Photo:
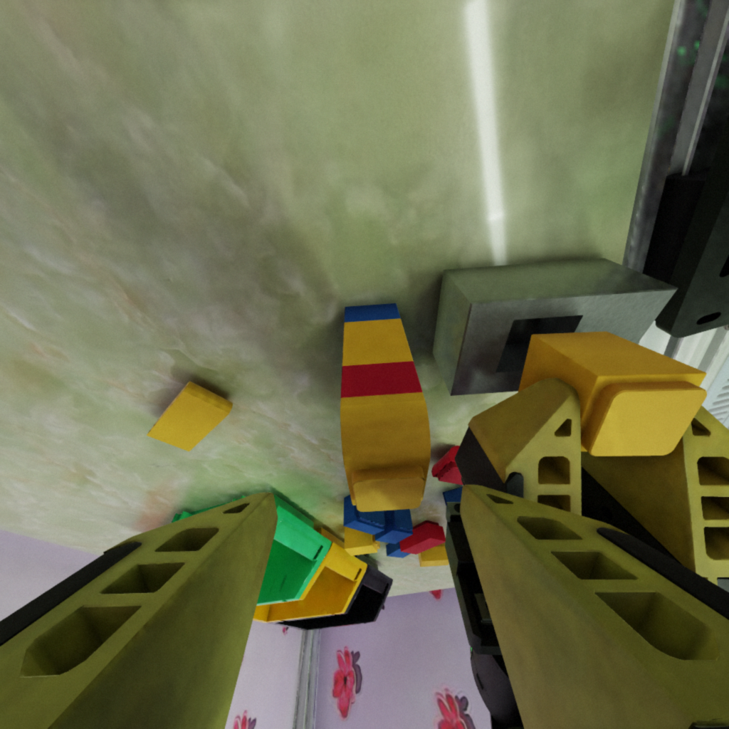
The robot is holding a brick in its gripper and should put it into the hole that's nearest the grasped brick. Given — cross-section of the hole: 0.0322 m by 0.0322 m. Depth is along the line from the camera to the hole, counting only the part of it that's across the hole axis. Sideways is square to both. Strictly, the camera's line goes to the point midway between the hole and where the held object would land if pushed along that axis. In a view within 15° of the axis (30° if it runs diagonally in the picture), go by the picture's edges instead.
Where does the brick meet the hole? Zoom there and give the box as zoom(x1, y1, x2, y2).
zoom(430, 240, 670, 480)
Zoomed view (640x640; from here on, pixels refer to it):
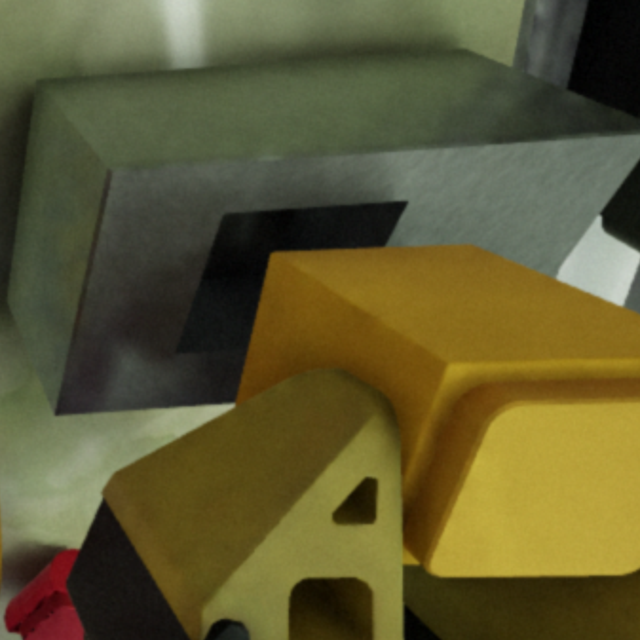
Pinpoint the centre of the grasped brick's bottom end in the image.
(344, 333)
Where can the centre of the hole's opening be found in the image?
(282, 283)
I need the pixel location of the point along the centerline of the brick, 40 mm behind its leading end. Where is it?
(549, 478)
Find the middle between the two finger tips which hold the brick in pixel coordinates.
(484, 372)
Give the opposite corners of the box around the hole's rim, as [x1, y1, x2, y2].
[175, 200, 409, 353]
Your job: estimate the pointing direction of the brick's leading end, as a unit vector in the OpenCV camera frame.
[0.05, -0.44, 0.90]
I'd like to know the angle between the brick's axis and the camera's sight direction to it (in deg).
42.1°
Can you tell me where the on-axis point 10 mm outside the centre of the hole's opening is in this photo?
(314, 315)
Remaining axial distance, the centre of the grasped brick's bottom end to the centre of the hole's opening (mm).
13 mm
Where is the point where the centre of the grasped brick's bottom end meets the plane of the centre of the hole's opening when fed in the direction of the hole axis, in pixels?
(300, 289)
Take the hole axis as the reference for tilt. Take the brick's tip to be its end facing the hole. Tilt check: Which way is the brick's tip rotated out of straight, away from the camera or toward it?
The tip is rotated 11.8° away from the camera.
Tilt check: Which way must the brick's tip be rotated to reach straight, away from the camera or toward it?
The tip must be rotated 11.8° toward the camera.
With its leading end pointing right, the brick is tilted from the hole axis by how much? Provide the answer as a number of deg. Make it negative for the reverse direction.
-6.6
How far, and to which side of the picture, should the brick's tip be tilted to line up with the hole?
6.6° to the right
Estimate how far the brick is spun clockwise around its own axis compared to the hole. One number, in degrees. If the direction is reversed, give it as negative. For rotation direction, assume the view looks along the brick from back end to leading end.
-0.2
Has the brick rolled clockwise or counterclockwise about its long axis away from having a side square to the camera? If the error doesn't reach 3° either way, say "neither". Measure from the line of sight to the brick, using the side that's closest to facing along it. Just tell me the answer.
counterclockwise
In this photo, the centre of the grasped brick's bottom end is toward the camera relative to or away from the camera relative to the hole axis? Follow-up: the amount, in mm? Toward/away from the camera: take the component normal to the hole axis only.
away, 4 mm
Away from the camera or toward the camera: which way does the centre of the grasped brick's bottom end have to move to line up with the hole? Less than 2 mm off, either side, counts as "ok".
toward
